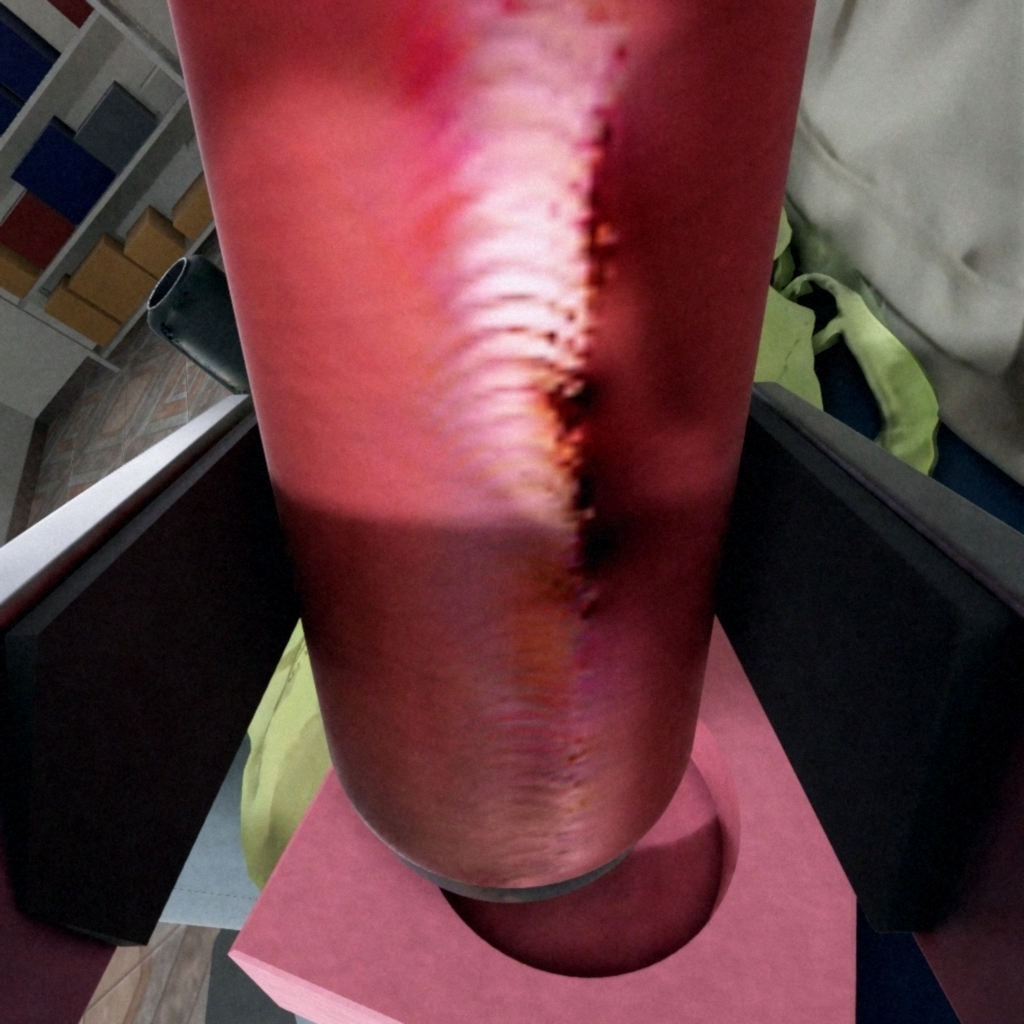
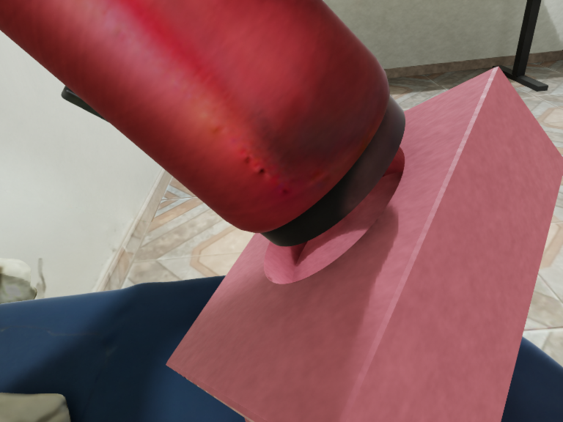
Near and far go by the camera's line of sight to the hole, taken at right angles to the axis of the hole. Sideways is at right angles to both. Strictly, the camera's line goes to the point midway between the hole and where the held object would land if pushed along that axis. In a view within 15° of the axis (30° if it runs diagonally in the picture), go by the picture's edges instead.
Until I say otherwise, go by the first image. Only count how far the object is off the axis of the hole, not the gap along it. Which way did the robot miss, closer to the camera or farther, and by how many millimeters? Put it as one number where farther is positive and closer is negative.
+1.2 mm
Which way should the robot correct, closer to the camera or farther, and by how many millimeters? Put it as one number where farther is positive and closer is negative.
-1.2 mm
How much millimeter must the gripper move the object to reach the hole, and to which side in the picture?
12.2 mm to the right
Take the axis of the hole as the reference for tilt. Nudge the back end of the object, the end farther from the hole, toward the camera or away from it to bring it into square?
Toward the camera
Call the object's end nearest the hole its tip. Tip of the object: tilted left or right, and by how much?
Right by 2°
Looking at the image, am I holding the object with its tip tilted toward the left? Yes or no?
No
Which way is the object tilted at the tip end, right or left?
Right
